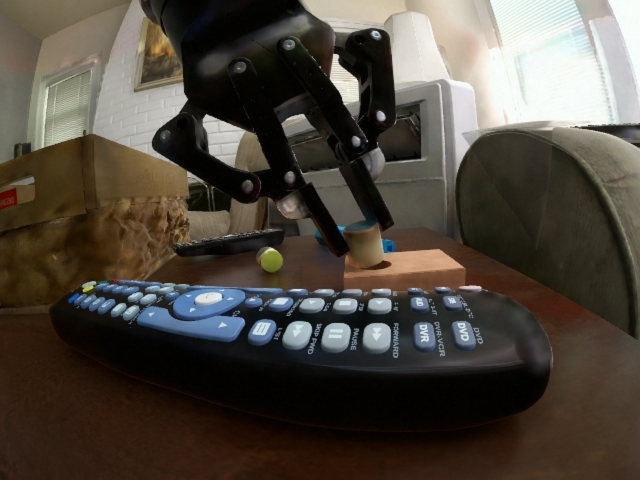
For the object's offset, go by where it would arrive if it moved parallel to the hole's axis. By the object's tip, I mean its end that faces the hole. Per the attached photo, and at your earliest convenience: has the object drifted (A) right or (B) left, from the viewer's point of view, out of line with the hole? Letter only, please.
B
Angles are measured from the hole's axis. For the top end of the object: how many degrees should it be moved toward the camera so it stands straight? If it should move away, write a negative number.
-9°
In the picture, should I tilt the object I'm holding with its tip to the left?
Yes
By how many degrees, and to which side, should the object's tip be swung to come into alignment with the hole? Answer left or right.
8 degrees, left
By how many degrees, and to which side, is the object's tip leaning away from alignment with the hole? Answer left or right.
8 degrees, right
